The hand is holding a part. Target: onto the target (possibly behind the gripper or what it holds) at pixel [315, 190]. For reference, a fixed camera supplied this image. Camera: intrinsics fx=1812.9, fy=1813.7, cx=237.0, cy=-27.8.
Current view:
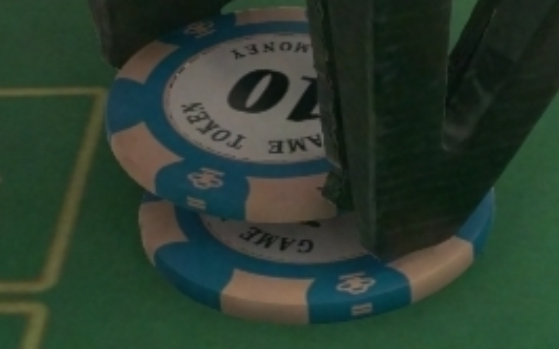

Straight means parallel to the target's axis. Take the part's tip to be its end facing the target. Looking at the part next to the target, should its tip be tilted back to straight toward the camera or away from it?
Its tip should be tilted back toward the camera.

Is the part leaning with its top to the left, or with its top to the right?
Top to the right

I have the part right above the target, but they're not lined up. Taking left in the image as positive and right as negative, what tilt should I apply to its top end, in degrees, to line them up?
2°

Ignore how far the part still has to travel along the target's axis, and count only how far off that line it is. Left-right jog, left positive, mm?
-3.4 mm

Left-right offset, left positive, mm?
3.4 mm

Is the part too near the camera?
No
